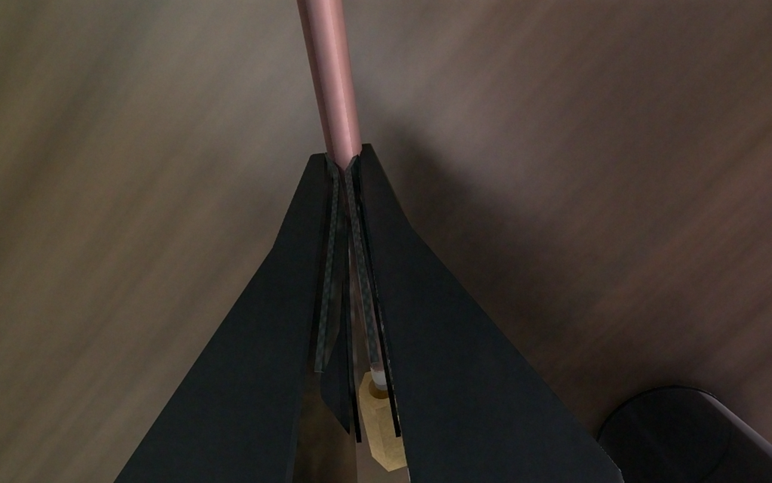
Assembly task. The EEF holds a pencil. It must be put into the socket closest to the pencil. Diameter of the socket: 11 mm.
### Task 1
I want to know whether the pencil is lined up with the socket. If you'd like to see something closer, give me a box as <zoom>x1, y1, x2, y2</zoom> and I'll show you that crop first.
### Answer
<zoom>330, 320, 430, 420</zoom>
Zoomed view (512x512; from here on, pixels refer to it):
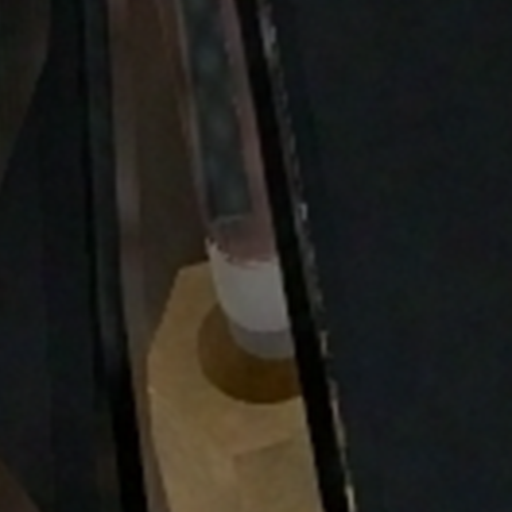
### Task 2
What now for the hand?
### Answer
Swing the pencil's tail end 9 deg away from the camera, pivoting on its leading end. Then push it straight in.
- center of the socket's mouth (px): (269, 340)
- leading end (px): (275, 321)
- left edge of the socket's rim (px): (196, 355)
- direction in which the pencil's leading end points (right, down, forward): [0.08, 0.69, 0.72]
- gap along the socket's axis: 2.5 mm
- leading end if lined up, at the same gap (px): (265, 320)
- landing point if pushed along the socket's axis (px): (279, 341)
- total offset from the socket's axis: 0.8 mm
